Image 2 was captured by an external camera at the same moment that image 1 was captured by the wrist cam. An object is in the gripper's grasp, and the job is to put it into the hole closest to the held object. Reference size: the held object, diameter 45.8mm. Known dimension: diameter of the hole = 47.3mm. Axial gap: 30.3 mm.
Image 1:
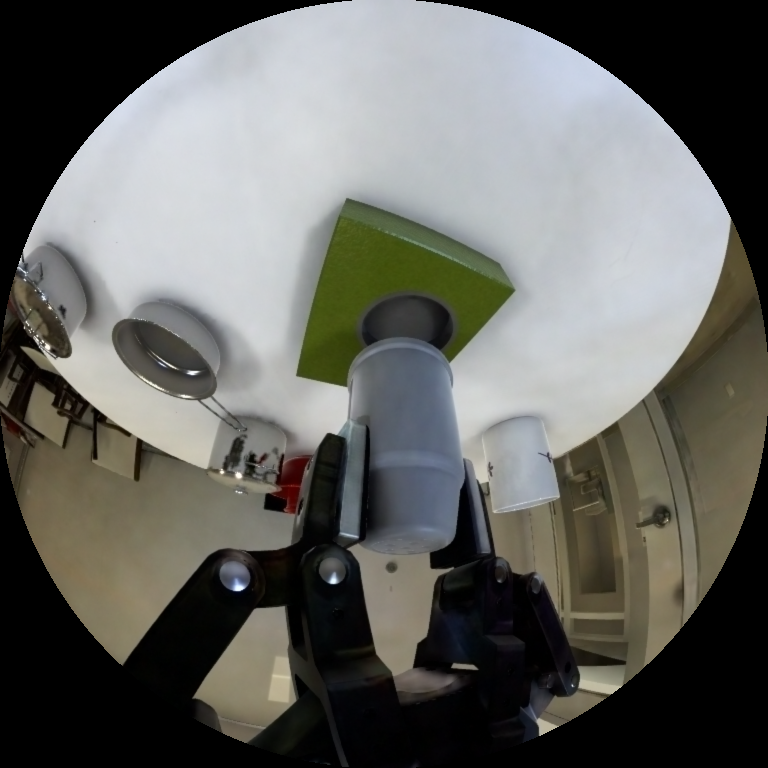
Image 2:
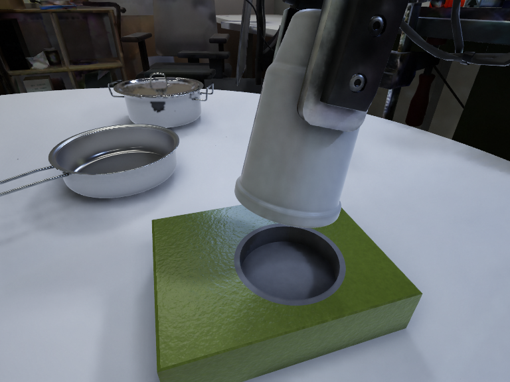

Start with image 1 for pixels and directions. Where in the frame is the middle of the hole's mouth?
(407, 332)
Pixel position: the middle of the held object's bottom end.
(400, 380)
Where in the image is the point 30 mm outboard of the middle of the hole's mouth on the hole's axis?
(411, 379)
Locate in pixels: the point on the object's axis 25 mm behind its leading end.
(402, 423)
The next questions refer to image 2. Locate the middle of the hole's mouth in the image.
(289, 258)
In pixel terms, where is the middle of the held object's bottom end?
(285, 201)
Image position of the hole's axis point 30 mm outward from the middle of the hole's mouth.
(294, 207)
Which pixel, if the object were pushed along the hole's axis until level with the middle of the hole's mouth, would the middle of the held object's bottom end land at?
(281, 252)
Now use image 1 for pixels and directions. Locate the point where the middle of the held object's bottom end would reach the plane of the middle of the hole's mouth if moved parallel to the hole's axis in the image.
(397, 331)
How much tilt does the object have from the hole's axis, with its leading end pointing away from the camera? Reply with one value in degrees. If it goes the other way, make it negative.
14
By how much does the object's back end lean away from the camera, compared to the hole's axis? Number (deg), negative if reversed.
-14
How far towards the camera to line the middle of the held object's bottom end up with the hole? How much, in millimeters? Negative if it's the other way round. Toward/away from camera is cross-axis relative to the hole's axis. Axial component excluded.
-0.6
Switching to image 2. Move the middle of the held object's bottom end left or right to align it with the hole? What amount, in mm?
3.8 mm right
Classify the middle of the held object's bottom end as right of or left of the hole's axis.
Left
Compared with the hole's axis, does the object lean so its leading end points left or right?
Left
